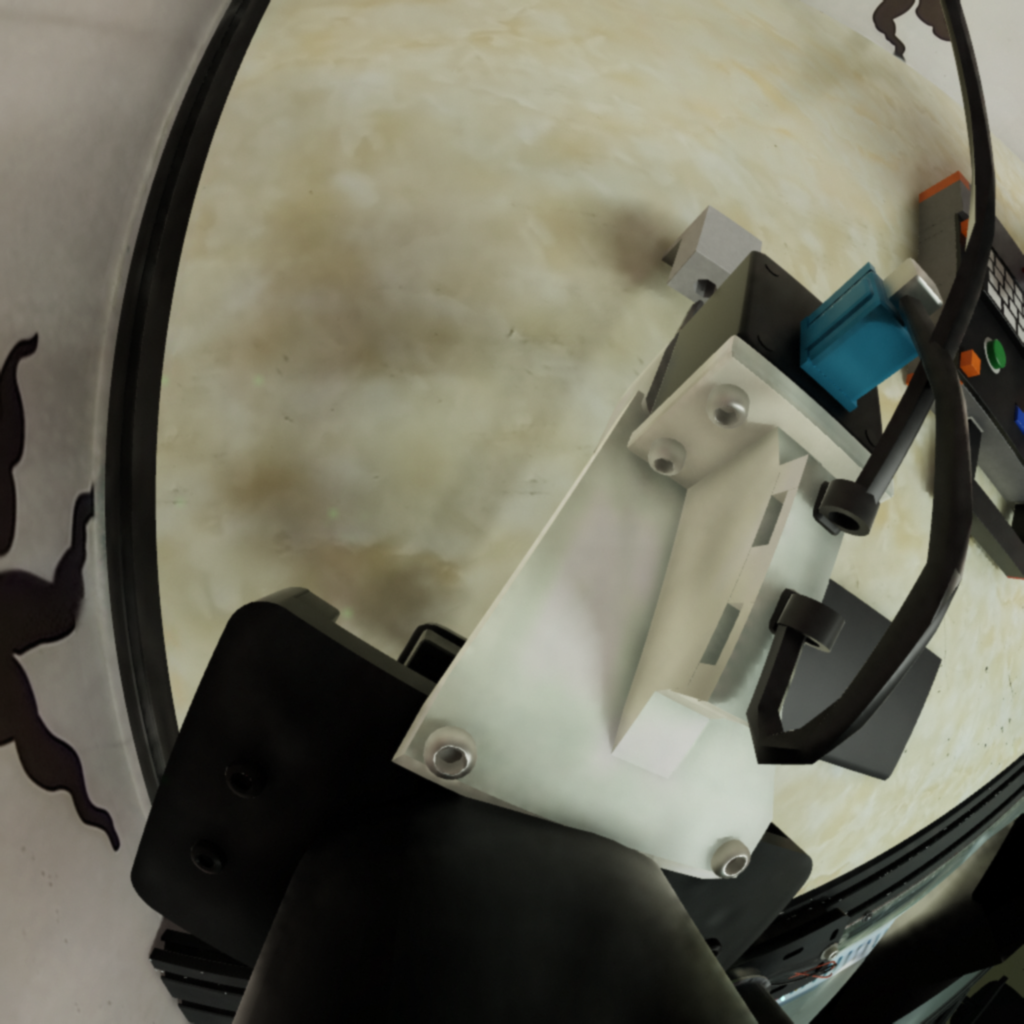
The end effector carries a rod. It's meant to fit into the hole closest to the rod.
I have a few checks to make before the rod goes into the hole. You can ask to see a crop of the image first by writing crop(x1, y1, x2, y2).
crop(650, 250, 750, 350)
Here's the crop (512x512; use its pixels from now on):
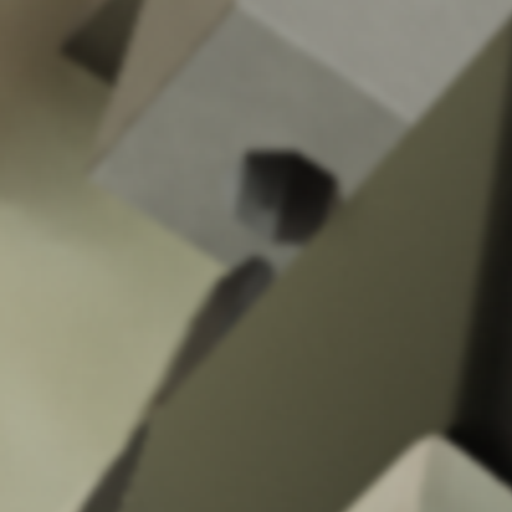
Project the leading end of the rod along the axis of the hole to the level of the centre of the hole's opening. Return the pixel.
(275, 219)
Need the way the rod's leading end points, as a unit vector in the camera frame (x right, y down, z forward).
[0.51, -0.86, 0.05]
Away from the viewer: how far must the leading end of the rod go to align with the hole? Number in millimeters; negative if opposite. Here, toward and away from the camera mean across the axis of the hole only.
-2.3
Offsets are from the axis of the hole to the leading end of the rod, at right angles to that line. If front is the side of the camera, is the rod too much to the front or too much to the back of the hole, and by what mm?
Too much to the back, 2.3 mm.
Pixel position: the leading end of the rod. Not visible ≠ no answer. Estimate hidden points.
(263, 264)
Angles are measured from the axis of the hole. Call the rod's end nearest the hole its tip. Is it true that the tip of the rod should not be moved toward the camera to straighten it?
Yes
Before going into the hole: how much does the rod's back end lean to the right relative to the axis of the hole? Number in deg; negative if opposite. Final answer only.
-10
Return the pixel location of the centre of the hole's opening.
(283, 197)
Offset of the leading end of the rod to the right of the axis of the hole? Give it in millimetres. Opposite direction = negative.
-0.2
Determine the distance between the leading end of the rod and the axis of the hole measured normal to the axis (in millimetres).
2.3 mm
